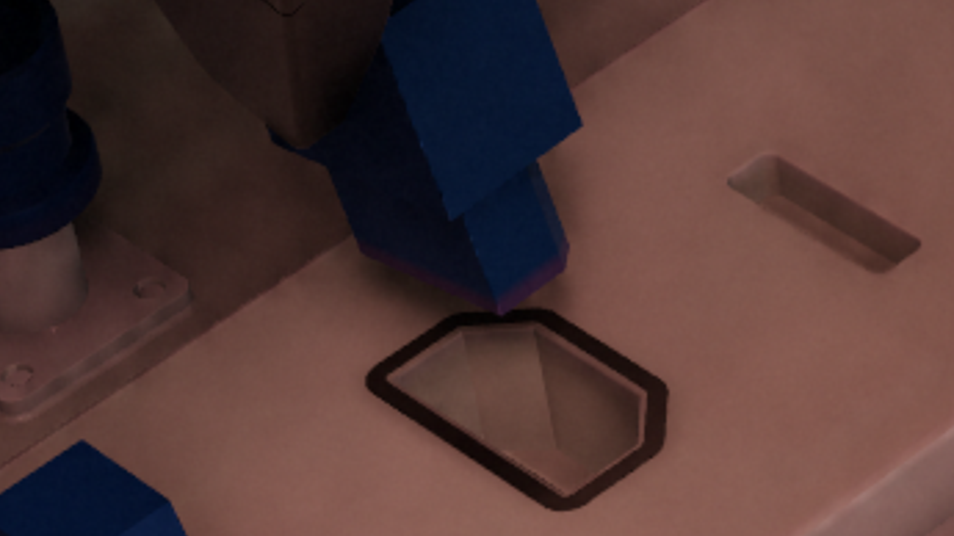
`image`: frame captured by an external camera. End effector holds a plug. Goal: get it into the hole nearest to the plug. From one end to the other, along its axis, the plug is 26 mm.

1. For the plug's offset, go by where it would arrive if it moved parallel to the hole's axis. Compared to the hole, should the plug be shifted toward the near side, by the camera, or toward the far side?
Toward the near side, 6 mm.

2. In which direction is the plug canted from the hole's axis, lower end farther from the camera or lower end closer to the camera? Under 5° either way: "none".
closer

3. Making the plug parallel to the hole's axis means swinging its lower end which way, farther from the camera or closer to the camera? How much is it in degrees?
7.8° farther

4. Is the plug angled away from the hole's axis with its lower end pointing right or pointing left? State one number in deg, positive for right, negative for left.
8.8
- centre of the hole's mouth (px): (532, 396)
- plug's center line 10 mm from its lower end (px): (427, 137)
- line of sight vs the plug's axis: 59.0°
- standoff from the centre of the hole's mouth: 9 mm
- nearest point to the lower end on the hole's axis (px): (513, 297)
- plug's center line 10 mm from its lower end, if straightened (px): (451, 142)
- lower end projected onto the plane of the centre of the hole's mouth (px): (492, 351)
